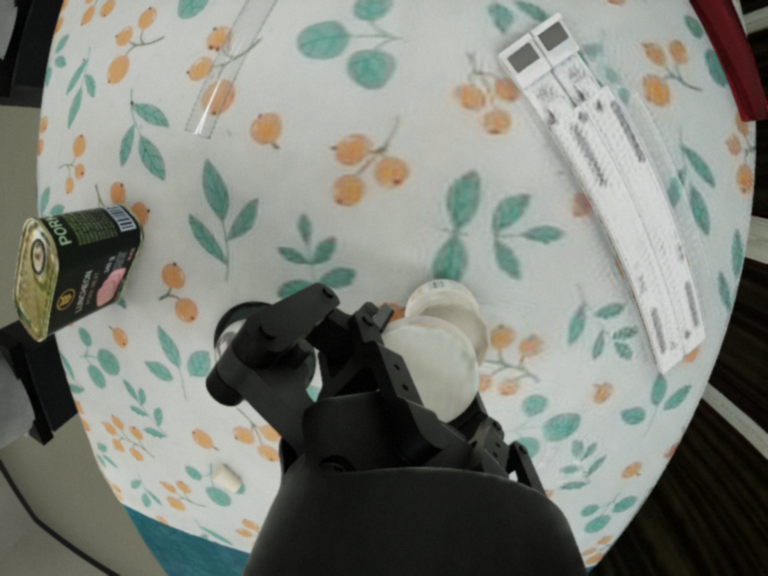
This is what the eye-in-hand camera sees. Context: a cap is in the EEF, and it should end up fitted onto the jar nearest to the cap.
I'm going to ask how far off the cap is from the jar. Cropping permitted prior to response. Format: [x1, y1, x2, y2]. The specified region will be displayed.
[270, 250, 540, 520]
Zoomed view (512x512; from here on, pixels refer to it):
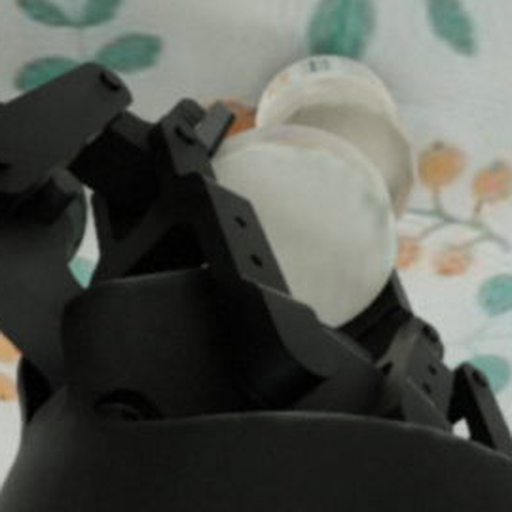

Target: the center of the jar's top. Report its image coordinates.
[337, 178]

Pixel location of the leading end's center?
[283, 225]

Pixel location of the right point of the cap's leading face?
[391, 211]

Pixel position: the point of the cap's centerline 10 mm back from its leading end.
[283, 245]

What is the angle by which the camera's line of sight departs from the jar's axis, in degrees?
26°

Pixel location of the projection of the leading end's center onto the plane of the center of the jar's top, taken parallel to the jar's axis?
[282, 179]

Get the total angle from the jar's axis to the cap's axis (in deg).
1°
